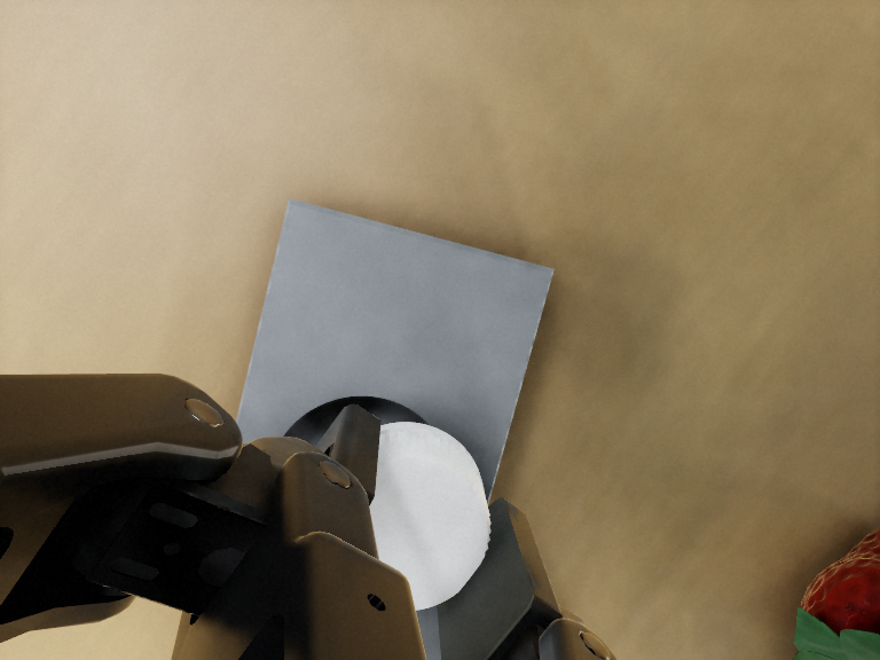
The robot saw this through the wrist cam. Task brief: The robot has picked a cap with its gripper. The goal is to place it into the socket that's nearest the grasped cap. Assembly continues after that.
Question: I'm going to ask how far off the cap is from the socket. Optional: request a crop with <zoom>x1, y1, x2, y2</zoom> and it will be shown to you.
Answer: <zoom>140, 170, 630, 660</zoom>
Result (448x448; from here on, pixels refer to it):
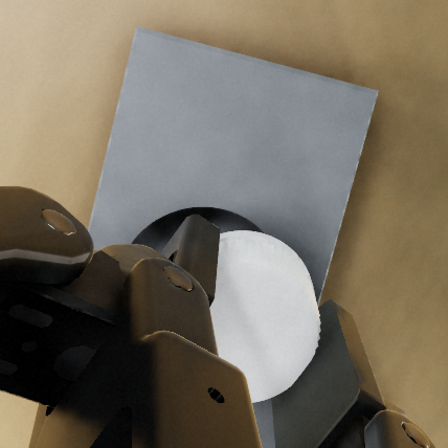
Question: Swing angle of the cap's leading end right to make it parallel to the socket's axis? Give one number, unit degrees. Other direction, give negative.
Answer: -3
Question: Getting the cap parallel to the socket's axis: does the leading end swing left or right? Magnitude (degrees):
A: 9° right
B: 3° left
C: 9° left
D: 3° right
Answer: B
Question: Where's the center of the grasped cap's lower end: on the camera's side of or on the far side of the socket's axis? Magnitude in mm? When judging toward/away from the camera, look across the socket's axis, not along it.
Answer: far side, 2.9 mm
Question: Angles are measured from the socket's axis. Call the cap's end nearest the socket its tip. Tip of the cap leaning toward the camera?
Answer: Yes
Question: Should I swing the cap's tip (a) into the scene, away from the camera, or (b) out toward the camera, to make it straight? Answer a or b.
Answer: a
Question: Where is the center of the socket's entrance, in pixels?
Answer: x=201, y=289
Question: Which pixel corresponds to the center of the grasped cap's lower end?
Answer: x=241, y=299
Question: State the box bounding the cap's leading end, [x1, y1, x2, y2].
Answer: [168, 230, 313, 366]
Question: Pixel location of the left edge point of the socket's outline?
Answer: x=116, y=300
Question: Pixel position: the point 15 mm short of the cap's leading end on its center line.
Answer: x=243, y=330
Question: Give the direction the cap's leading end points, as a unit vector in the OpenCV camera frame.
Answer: [-0.06, -0.18, 0.98]
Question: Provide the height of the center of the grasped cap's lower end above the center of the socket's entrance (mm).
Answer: 1.8 mm
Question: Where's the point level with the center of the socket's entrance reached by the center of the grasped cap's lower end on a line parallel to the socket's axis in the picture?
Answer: x=241, y=296
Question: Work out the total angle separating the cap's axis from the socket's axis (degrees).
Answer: 4°
